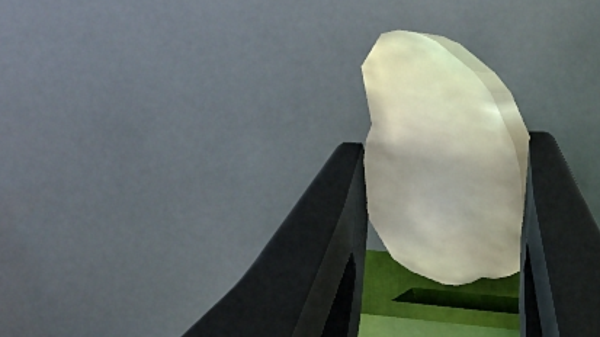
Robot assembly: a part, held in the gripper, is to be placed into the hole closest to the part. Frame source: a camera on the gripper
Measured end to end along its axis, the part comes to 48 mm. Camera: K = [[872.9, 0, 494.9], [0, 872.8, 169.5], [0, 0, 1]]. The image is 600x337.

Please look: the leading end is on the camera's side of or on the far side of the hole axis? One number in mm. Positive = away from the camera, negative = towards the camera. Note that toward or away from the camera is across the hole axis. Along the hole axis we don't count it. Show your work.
Leading end at [461, 281], hole at [474, 301]
Gap along the axis ≈ 1.7 mm
Pushed straight in, it lands at [462, 288]
Its miss has a component of 14.5 px away from the camera
Scale that way ≈ 4.94 px/mm
Offset = 14.5 / 4.94 = 2.9 mm
Answer: 2.9
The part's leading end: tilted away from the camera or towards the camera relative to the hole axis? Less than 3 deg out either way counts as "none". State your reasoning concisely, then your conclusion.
If it were straight, the part would be seen about 40° from end-on
It's seen about 39° from end-on
Its back end leans 40 - 39 = 1° towards the camera, so its leading end points away from the camera
Answer: none
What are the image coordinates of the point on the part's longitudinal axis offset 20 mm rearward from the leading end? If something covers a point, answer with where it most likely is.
[447, 192]
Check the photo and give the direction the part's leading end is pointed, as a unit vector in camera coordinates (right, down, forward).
[0.07, 0.72, 0.69]
